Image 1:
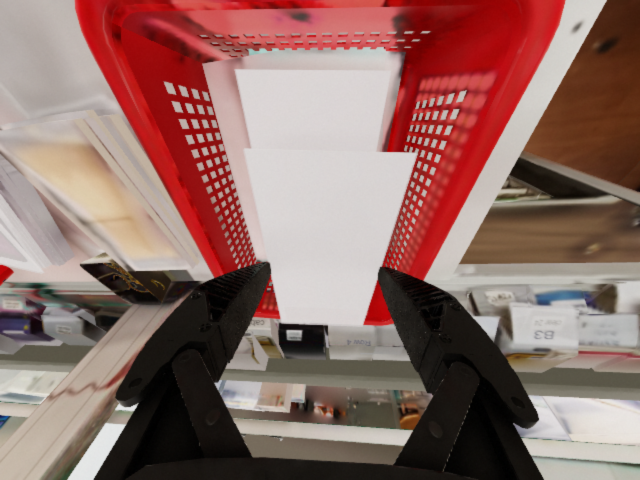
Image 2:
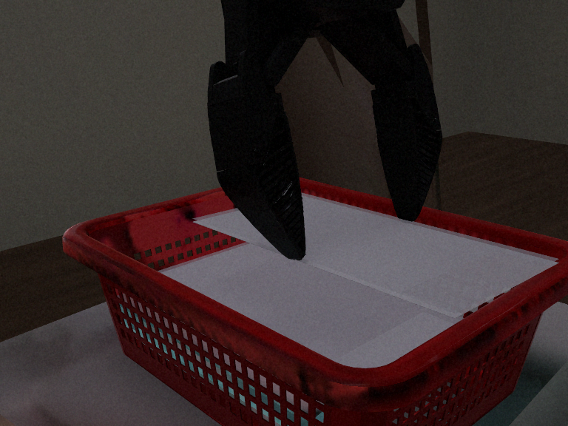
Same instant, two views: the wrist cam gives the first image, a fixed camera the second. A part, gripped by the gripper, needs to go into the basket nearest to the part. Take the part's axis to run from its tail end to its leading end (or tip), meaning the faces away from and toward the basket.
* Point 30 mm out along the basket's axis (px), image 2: (306,187)
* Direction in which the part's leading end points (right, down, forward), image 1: [0.03, -0.62, 0.78]
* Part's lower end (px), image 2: (357,240)
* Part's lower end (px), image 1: (324,268)
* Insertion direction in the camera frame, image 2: [0.01, 0.95, 0.30]
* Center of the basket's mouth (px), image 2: (306,240)
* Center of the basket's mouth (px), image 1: (310,237)
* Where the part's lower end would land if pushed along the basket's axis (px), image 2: (357,248)
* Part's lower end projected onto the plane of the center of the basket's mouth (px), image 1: (324,264)
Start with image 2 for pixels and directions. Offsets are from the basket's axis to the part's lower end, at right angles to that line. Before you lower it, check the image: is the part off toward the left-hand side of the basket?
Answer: No
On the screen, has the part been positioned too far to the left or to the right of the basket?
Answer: It has been positioned too far to the right.
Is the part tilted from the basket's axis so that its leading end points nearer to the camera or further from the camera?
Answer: Nearer
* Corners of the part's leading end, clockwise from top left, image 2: (192,222), (301,195), (558,263), (454,318)
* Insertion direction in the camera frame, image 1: [0.06, -0.63, 0.77]
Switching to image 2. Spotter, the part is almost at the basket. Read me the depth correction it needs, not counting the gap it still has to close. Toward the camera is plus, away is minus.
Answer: -10.6 mm
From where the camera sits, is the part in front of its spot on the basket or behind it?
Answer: in front
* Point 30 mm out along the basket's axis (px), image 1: (306,268)
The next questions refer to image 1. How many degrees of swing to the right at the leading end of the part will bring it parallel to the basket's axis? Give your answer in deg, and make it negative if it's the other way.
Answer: 1
